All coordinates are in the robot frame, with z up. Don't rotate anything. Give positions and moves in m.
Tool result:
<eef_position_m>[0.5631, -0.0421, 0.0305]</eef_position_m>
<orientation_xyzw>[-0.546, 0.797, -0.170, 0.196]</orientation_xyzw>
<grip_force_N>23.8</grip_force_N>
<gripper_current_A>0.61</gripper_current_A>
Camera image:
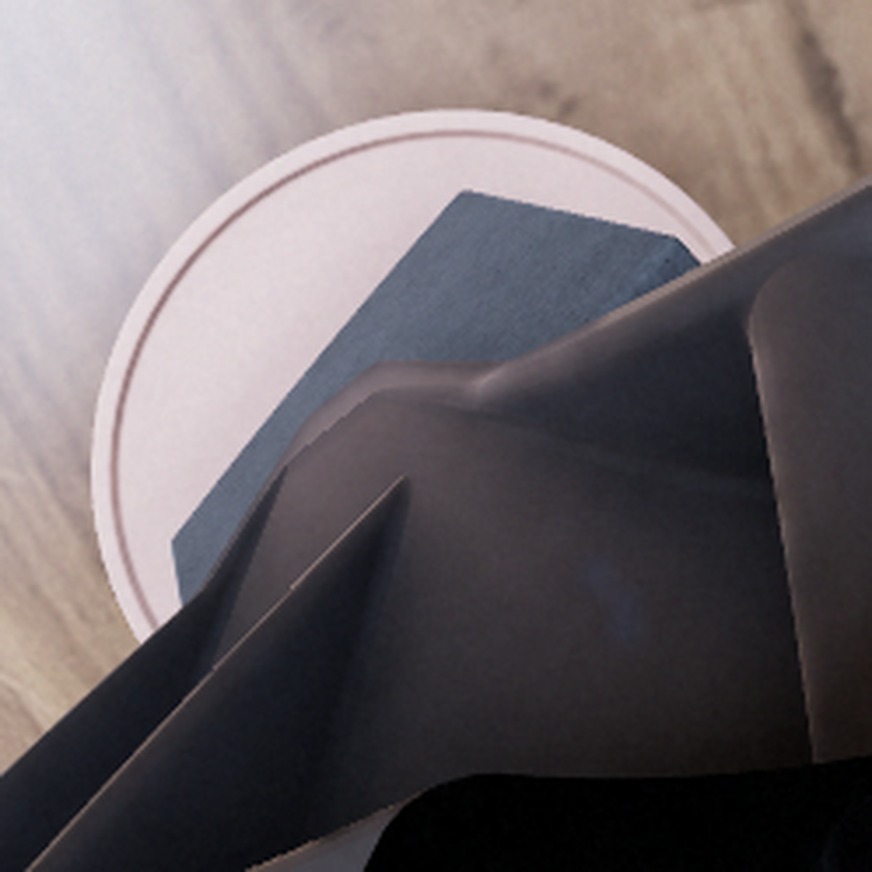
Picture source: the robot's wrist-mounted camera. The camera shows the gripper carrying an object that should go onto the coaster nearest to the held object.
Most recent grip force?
23.8 N

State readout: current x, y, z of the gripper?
[0.5631, -0.0421, 0.0305]

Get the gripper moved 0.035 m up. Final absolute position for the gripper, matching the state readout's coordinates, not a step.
[0.5631, -0.0421, 0.0655]
